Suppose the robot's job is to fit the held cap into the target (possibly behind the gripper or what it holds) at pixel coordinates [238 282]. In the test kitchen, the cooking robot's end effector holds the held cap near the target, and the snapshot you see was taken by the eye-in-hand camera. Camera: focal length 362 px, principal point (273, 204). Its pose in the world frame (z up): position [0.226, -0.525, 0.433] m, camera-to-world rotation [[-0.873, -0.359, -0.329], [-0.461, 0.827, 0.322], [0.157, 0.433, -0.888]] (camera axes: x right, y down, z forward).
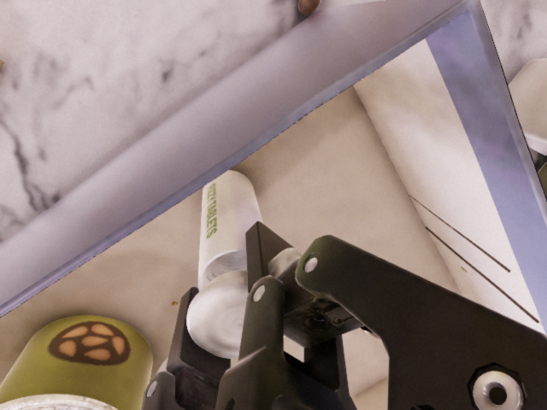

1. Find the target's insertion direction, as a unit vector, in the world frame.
[0.00, 0.00, -1.00]
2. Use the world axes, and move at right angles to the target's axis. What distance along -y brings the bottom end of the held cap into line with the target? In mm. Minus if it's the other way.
3.2
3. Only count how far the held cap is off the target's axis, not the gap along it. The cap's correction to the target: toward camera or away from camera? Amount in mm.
Toward camera, 3.5 mm.
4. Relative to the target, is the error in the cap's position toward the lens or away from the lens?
Away from the lens
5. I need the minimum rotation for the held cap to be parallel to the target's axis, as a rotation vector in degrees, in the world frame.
[3, -3, 0]
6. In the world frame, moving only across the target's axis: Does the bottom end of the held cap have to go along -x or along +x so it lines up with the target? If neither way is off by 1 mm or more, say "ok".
+x
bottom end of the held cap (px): (239, 301)
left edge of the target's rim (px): (200, 287)
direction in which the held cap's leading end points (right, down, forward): [-0.09, -0.45, 0.89]
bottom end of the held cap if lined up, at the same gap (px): (239, 293)
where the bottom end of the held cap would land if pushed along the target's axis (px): (238, 290)
